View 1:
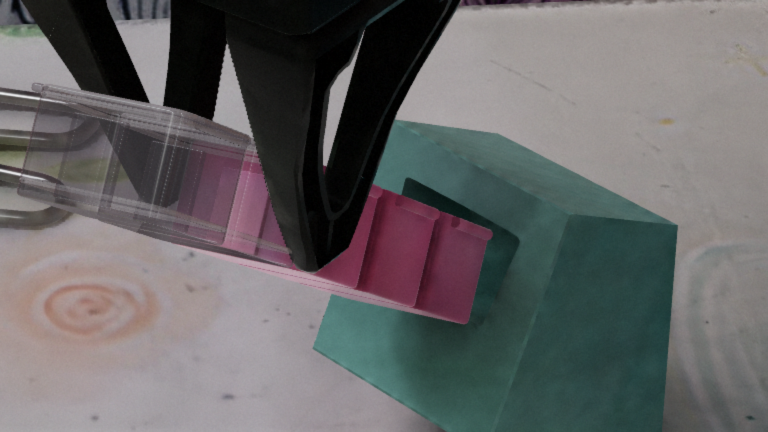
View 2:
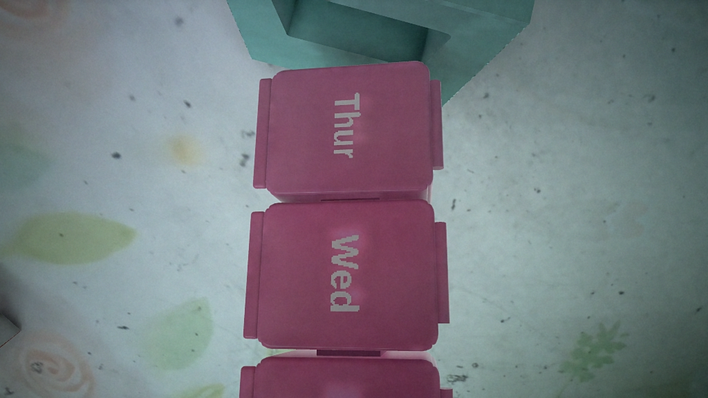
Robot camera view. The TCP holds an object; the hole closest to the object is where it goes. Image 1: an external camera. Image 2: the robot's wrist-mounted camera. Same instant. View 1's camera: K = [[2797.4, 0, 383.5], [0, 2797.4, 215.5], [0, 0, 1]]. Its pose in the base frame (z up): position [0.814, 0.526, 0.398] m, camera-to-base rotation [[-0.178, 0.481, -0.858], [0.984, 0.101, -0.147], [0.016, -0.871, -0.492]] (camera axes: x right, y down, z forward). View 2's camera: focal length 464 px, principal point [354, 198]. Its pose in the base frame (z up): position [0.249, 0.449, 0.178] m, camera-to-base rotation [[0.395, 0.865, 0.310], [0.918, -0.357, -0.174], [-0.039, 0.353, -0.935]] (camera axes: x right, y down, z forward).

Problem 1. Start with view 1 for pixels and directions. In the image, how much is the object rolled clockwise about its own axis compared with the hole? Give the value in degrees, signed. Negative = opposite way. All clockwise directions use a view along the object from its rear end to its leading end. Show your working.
Across its leading end, its midline runs from [408, 312] to [430, 217]
Matched to the hole, that would run from [398, 308] to [440, 221]
So it's rolled about 14° counterclockwise
So: -14
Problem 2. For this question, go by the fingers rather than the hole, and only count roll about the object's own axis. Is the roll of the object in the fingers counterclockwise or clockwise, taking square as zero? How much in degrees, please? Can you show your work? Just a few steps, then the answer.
Across its leading end, its midline runs from [408, 312] to [430, 217]
Square in the fingers, that would run from [401, 310] to [437, 219]
So it's rolled about 9° counterclockwise
So: counterclockwise, 9°
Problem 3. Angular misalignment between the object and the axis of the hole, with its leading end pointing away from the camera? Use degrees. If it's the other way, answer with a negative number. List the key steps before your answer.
If it were straight, the object would be seen about 41° from end-on
It's seen about 26° from end-on
Its rear end leans 41 - 26 = 15° toward the camera, so its leading end points away from the camera
So: 15
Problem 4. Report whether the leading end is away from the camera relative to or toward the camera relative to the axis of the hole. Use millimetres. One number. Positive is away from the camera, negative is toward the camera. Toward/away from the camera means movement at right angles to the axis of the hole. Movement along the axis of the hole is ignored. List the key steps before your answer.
View 1: leading end at [419, 264], hole at [446, 252]
View 2: leading end at [355, 89], hole at [355, 33]
Let g be the gap along the axis, d the offset away from view 1's camera, and s the offset downward in view 1
s ≈ 3.5 mm
In view 1 it looks 6.1 mm out along the axis: 0.65 g + 0.76 d = 6.1
In view 2 it looks 11.7 mm out along the axis: 0.92 g + 0.14 d + 0.36 s = 11.7
Solving: g = 11.6 mm, d = -1.9 mm
So: -1.9
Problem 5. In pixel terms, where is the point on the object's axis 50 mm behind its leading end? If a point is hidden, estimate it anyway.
[322, 230]
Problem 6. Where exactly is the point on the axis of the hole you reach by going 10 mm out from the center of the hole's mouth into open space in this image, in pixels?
[419, 249]
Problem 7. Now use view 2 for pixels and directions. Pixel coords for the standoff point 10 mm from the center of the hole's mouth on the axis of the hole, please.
[345, 75]
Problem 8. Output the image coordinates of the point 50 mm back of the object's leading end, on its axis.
[354, 313]
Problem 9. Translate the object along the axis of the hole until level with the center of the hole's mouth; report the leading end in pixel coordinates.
[367, 41]
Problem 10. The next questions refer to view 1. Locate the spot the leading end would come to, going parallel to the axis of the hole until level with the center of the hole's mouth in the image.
[451, 267]
